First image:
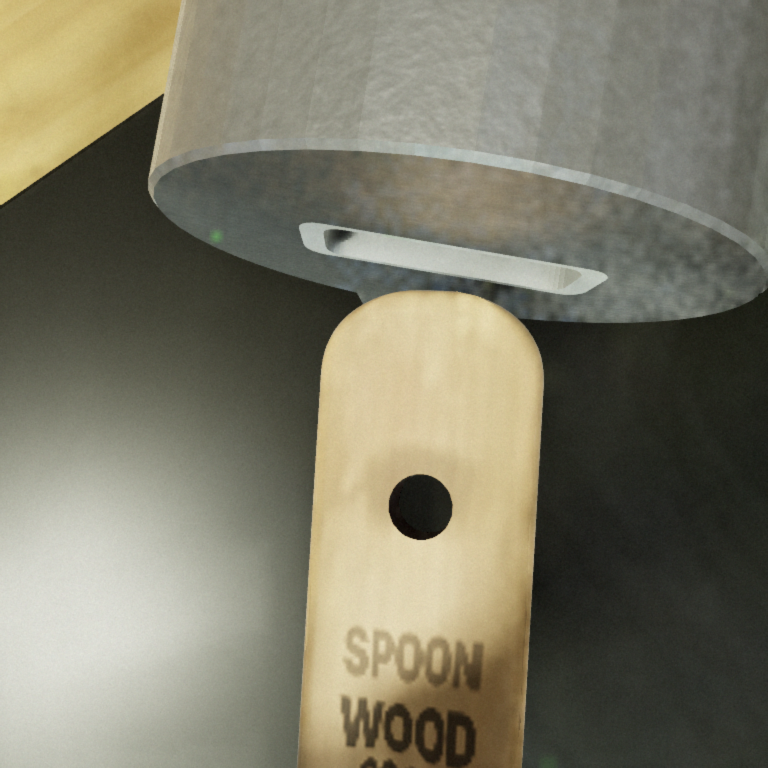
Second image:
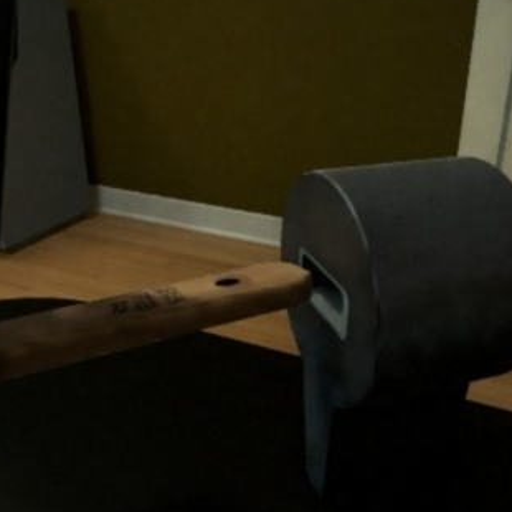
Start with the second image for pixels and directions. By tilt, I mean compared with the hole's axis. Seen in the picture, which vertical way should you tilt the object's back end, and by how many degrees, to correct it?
Up, 3°

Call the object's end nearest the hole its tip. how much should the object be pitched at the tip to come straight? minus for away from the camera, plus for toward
+5°

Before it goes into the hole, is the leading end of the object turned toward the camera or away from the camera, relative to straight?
away

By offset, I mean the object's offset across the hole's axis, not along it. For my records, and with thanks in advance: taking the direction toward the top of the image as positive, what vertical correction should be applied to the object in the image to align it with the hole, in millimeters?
-3.9 mm

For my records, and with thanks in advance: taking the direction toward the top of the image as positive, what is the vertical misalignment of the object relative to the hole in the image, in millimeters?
+3.9 mm

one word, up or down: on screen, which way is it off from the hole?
up

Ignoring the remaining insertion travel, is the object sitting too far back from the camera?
No.

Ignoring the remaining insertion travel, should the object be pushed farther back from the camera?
Yes.

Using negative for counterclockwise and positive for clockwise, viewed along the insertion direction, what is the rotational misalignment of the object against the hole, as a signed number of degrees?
-12°

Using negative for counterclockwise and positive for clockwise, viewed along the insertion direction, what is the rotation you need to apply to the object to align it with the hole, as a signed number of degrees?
+12°
